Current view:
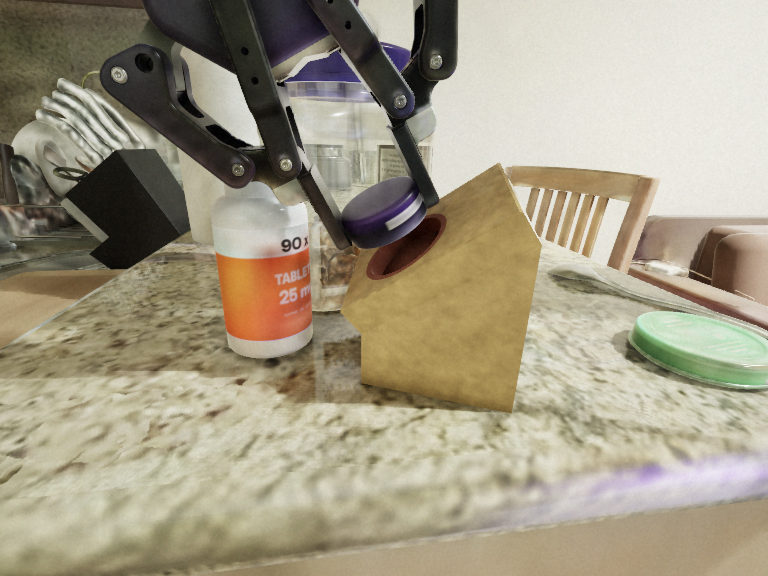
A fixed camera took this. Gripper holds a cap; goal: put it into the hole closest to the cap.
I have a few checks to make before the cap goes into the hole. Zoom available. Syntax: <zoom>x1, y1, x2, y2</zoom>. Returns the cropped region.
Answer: <zoom>340, 160, 470, 290</zoom>
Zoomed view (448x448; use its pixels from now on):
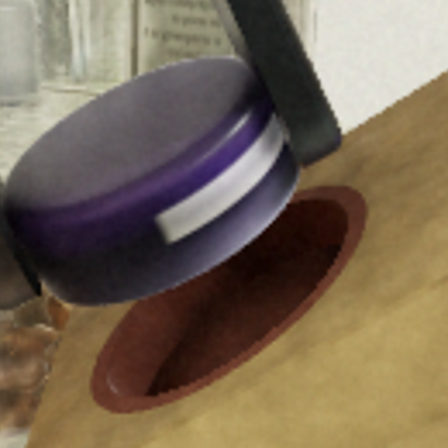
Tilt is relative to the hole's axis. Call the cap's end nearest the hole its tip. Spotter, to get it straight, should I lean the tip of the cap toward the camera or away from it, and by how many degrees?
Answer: Toward the camera, 7°
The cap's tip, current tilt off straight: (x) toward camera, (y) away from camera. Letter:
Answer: y
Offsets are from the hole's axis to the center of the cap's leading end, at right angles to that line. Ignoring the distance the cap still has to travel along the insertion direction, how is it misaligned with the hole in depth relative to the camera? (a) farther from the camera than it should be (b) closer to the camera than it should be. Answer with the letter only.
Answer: a
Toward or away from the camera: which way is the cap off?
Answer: Away from the camera
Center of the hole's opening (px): [222, 294]
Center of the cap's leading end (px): [170, 220]
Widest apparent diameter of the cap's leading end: 284 px
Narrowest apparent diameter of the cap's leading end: 117 px
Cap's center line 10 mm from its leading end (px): [139, 160]
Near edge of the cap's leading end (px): [206, 273]
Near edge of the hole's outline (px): [258, 341]
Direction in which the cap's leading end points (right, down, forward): [0.43, 0.73, 0.53]
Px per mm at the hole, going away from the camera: 2.5
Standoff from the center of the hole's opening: 12.9 mm
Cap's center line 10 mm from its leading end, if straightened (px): [127, 165]
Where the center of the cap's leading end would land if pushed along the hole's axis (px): [222, 288]
